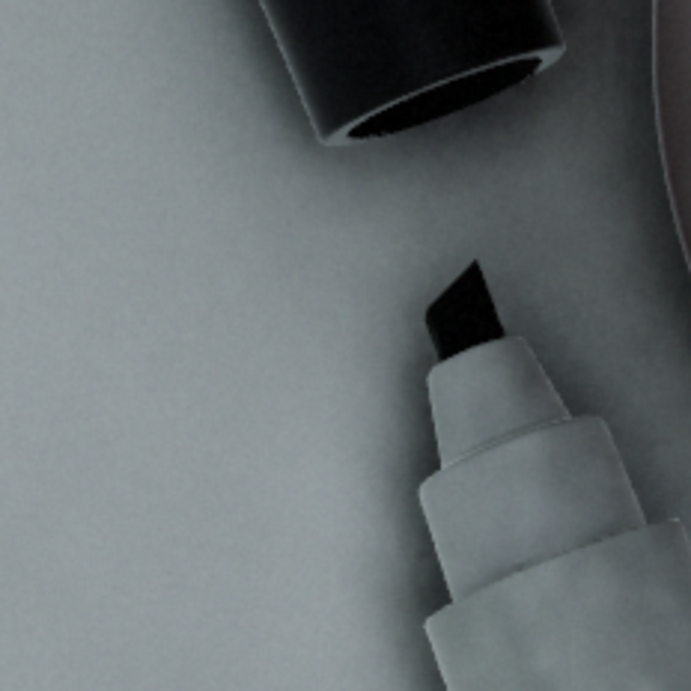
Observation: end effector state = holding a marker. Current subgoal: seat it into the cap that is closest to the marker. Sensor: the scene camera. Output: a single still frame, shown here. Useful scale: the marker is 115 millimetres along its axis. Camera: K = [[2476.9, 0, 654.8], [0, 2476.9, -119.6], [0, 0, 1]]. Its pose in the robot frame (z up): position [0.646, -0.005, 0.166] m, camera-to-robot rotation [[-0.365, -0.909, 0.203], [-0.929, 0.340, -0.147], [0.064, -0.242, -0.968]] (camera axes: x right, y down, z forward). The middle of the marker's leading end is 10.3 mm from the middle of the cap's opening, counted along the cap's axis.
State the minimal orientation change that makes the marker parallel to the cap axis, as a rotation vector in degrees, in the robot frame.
[0, -8, 0]

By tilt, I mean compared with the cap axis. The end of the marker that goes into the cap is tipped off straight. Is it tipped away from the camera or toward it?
away

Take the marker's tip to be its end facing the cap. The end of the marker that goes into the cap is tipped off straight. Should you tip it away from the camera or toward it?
toward

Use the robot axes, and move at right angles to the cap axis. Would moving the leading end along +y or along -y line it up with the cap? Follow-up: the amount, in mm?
-y, 3.3 mm

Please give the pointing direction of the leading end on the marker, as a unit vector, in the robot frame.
[0.99, -0.01, -0.13]

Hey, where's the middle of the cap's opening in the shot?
(443, 96)

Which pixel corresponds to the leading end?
(452, 271)

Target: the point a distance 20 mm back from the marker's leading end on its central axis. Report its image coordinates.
(564, 576)

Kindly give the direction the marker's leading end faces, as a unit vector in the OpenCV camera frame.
[-0.37, -0.87, 0.33]

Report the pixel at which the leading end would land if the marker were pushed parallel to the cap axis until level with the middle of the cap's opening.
(396, 118)
